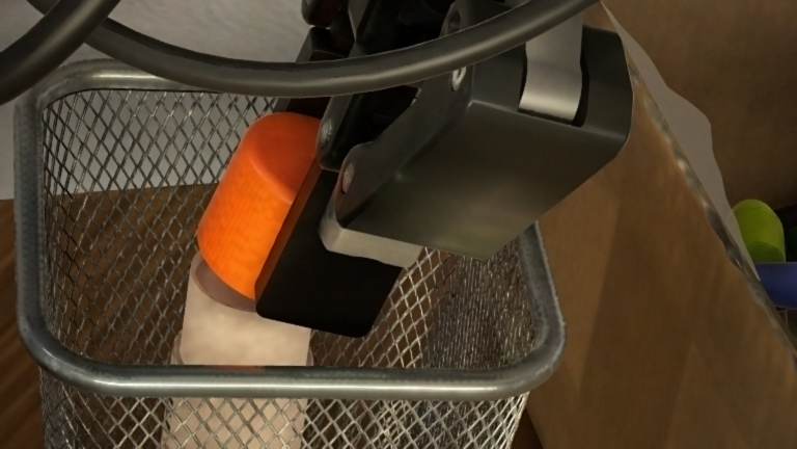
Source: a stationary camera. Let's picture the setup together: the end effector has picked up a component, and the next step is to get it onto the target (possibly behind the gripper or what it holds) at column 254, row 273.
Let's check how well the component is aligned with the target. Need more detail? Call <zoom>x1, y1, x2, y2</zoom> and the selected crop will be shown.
<zoom>120, 130, 420, 430</zoom>
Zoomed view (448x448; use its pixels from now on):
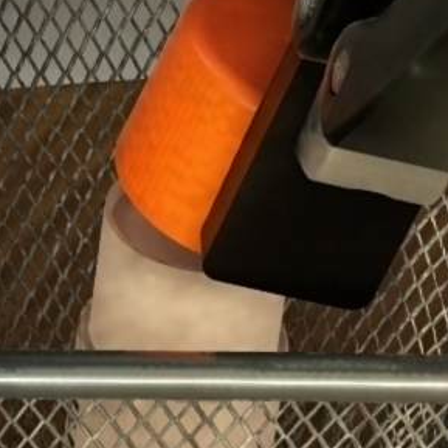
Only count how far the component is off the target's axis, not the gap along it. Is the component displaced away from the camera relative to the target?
No
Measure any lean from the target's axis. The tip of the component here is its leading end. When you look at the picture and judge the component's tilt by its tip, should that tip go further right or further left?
The tip should go further right.
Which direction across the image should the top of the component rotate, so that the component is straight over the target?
Left
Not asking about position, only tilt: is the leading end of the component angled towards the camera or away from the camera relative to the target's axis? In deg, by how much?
Away, 4°
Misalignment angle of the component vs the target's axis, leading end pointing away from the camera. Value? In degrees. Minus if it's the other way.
4
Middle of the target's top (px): (200, 214)
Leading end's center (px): (219, 187)
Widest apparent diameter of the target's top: 191 px
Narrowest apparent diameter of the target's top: 112 px
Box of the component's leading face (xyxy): [113, 108, 322, 268]
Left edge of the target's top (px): (104, 201)
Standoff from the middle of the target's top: 5 mm
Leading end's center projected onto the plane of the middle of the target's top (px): (214, 222)
